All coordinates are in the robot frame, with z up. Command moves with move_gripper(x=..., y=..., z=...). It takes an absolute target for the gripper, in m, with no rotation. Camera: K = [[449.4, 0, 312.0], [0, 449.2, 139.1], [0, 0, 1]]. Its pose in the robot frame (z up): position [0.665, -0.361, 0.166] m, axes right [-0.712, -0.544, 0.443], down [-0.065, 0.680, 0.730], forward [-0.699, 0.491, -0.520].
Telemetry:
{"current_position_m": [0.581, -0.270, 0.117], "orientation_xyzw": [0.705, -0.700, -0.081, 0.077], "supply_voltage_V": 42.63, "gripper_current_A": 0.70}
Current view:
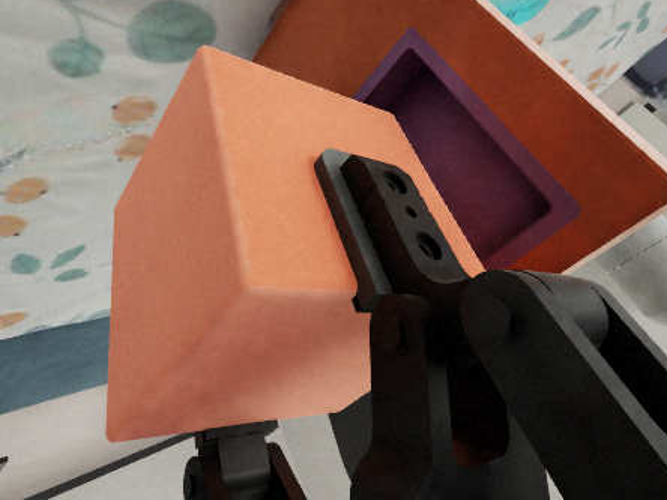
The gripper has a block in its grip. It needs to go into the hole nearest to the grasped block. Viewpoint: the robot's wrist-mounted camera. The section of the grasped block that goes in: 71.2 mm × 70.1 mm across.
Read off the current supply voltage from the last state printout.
42.63 V
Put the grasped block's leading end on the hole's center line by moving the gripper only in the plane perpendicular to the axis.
move_gripper(x=0.581, y=-0.285, z=0.100)
